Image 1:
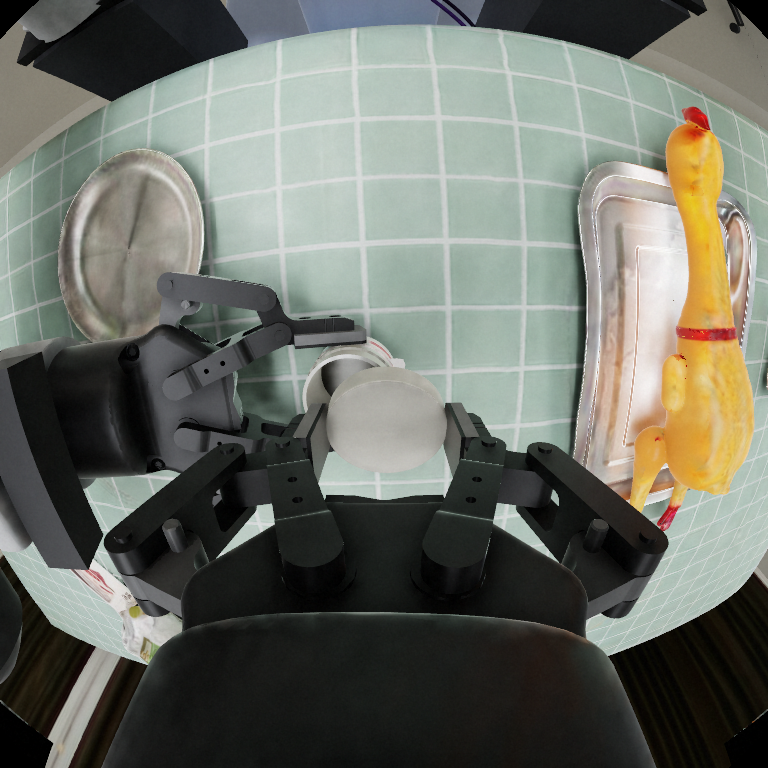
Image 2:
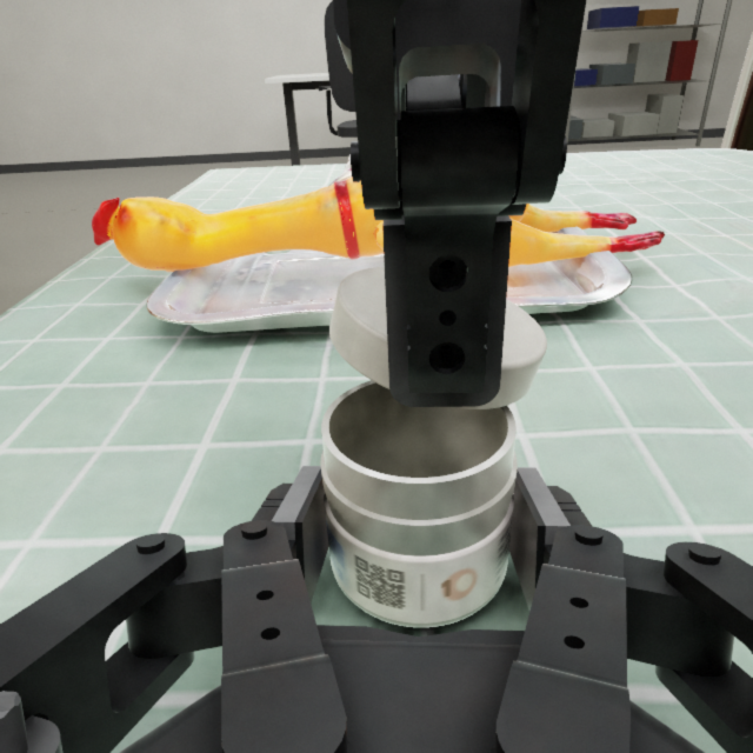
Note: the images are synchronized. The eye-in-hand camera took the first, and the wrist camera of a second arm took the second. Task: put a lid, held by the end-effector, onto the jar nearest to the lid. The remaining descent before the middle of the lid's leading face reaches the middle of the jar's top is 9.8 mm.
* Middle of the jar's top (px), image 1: (349, 400)
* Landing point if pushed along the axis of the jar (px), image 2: (430, 382)
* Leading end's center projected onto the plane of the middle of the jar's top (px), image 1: (386, 407)
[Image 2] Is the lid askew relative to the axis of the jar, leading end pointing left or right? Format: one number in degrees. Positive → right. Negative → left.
-15
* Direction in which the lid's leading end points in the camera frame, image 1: [0.01, -0.55, 0.83]
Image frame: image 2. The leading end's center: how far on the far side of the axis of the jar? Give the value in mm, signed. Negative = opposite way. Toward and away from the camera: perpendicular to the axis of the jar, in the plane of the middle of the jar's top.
18
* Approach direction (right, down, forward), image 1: [0.01, -0.31, 0.95]
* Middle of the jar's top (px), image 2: (417, 420)
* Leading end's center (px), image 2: (431, 349)
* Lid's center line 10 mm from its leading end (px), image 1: (386, 430)
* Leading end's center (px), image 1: (386, 416)
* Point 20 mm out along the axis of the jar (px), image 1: (344, 417)
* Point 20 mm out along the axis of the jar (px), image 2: (416, 344)
